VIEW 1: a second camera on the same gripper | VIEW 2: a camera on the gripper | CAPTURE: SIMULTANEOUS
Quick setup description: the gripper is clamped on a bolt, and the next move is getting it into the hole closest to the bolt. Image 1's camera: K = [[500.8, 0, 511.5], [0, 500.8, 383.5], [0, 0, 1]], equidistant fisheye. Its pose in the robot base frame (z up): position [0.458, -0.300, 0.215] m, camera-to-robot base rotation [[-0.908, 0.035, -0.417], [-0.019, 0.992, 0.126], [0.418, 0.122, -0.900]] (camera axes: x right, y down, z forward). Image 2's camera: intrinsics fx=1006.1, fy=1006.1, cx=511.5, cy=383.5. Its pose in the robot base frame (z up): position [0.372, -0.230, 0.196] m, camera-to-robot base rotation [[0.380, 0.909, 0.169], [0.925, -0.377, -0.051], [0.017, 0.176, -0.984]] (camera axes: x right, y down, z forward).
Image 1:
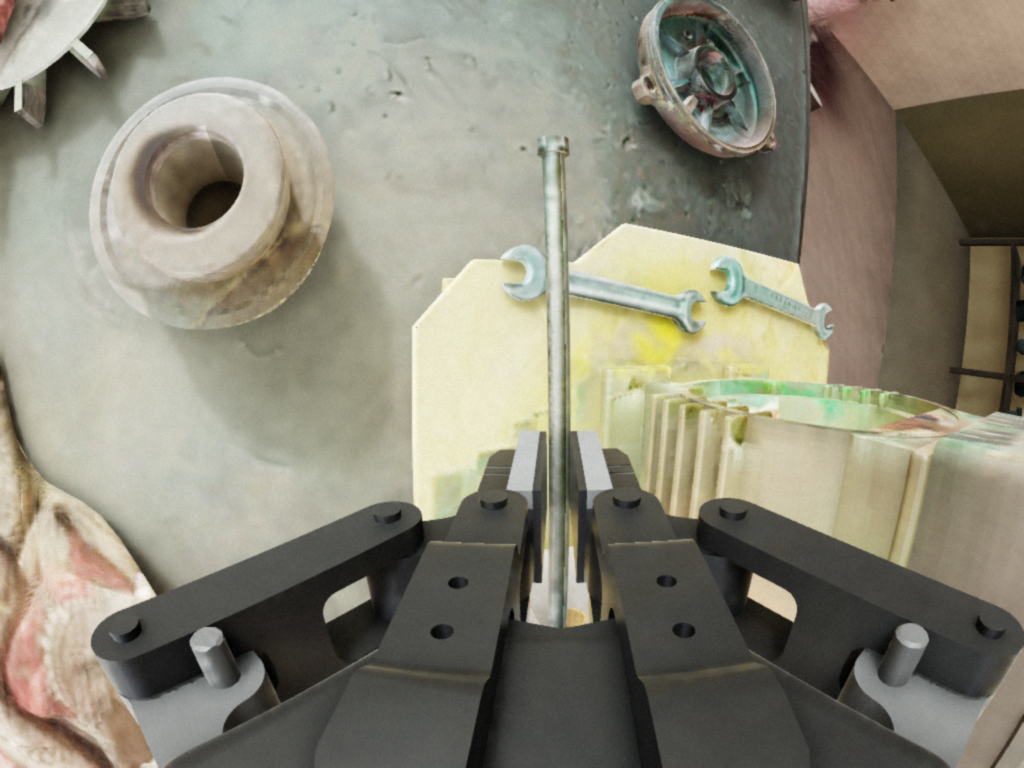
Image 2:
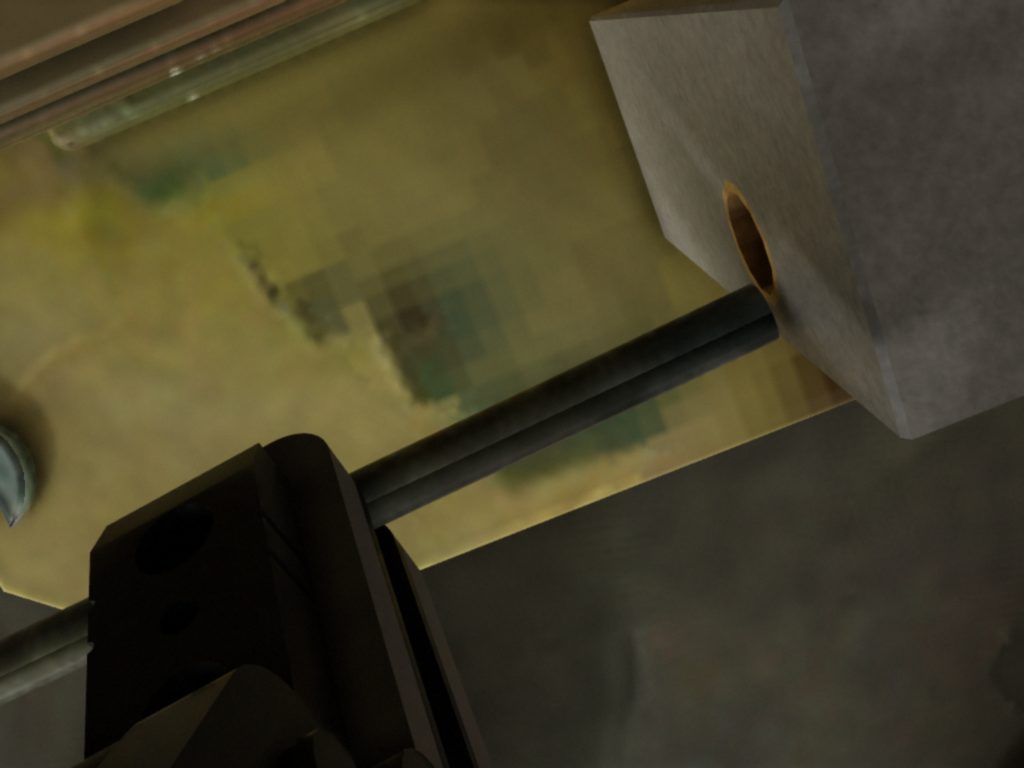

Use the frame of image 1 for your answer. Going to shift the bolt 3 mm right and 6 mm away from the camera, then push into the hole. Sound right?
No. Swing the bolt's tail end 2.2° right and 2.6° away from the camera, pivoting on its leading end. Then make that move, and push it straight in.
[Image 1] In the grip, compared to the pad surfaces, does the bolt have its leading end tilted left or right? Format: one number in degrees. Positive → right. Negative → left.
-0.2
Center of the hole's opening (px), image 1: (568, 617)
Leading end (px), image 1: (557, 623)
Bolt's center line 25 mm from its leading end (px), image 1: (558, 553)
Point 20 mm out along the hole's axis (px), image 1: (572, 563)
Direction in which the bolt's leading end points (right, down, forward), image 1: [0.02, 0.99, 0.16]
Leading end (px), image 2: (764, 311)
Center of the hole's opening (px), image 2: (749, 243)
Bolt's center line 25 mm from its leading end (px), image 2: (519, 428)
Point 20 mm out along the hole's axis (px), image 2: (553, 324)
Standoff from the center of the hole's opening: 2 mm
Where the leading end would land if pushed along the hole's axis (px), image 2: (781, 304)
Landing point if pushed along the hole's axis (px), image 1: (557, 627)
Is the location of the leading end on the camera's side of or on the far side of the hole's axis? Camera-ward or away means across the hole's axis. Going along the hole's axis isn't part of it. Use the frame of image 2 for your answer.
Camera's side
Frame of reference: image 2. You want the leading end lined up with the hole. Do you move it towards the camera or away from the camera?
Away
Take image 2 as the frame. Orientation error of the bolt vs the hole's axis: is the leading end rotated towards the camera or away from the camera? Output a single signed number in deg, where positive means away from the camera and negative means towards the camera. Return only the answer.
0.5
